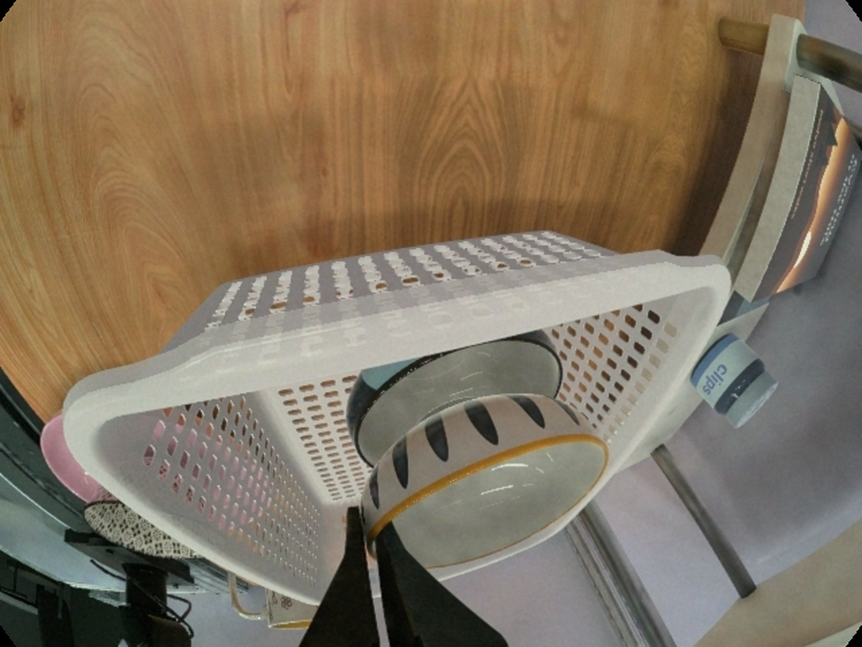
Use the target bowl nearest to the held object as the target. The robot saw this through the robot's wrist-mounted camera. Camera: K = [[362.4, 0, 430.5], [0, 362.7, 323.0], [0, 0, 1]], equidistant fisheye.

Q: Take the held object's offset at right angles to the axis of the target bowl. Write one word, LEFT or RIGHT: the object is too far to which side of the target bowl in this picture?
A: LEFT
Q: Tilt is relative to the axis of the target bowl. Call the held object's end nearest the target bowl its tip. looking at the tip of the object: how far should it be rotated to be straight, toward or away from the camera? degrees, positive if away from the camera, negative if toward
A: -4.5°
